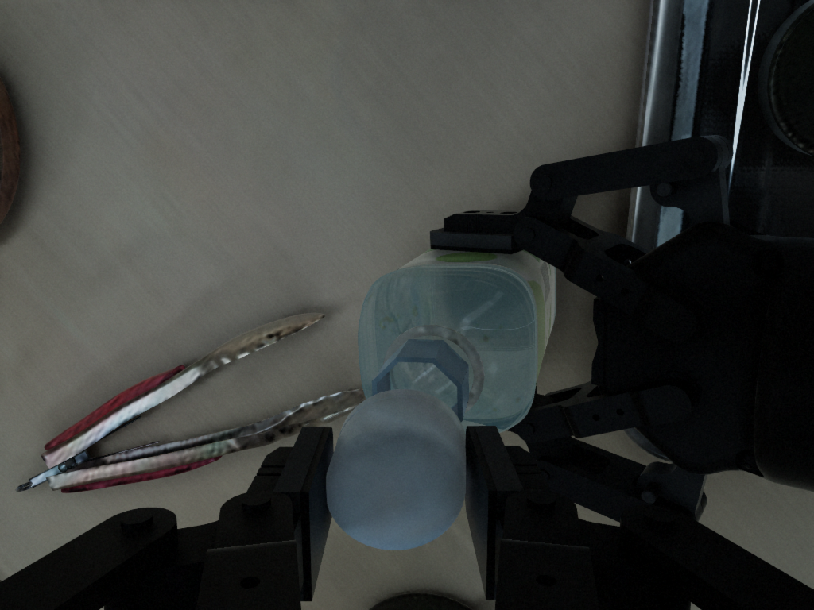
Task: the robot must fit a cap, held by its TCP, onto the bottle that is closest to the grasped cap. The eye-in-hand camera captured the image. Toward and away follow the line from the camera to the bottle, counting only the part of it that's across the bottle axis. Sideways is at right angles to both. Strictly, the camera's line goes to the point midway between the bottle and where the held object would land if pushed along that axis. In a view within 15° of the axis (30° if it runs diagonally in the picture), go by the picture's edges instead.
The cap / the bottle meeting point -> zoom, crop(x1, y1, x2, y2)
crop(270, 290, 540, 560)
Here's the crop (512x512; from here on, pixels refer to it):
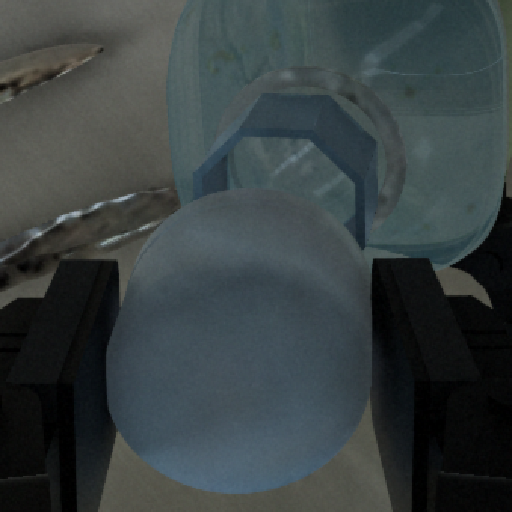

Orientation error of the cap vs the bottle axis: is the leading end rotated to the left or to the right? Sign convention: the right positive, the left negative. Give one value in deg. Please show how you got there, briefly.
Leading end at (250, 298)
20 mm back along its center line: (251, 385)
If it were straight, that would be at (216, 376)
The difference has a component of 35.6 px to the right
At about 8.66 px/mm, that's 35.6 / 8.66 = 4.1 mm
Its back end leans asin(4.1 / 20) = 12° that way, so its leading end points to the left
So: -12

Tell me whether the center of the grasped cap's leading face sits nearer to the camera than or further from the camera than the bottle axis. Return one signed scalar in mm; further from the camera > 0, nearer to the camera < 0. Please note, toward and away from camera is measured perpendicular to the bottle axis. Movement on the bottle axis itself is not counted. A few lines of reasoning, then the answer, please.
Leading end at (250, 298), bottle at (279, 210)
Gap along the axis ≈ 21.8 mm
Pushed straight on, it lands at (280, 231)
Its miss has a component of 18.4 px further from the camera
Scale that way ≈ 6.13 px/mm
Offset = 18.4 / 6.13 = 3.0 mm
So: 3.0
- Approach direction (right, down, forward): [0.19, -0.25, 0.95]
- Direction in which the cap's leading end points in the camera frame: [-0.01, -0.30, 0.96]
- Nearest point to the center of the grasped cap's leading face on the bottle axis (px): (249, 275)
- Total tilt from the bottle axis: 12°
